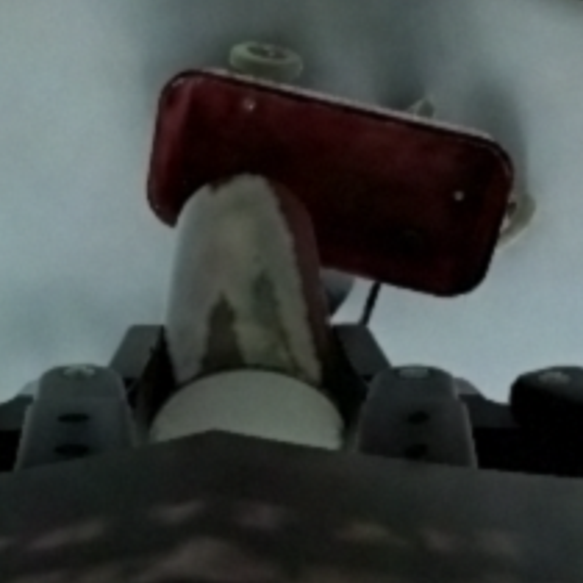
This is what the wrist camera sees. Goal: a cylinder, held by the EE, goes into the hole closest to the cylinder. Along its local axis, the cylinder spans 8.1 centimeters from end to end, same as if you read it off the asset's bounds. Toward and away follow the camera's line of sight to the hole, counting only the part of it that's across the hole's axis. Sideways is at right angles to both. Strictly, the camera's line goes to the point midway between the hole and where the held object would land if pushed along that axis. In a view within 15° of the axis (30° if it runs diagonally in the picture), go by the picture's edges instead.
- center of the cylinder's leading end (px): (244, 237)
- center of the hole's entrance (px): (323, 188)
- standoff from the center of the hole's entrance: 3.42 cm
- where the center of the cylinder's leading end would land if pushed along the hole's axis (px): (273, 184)
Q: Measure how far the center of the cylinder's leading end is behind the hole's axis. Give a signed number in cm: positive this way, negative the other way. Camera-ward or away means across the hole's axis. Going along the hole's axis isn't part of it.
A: 0.53
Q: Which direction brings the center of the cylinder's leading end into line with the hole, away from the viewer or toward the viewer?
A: toward
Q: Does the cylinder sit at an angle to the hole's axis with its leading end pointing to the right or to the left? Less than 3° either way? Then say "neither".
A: left
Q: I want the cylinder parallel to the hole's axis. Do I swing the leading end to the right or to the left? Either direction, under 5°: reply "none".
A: right
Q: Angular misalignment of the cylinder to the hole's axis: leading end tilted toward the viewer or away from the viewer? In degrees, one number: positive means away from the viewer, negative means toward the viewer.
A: 6
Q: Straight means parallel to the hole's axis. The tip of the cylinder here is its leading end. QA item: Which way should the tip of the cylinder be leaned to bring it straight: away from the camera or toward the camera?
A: The tip should be leaned 6° toward the camera.
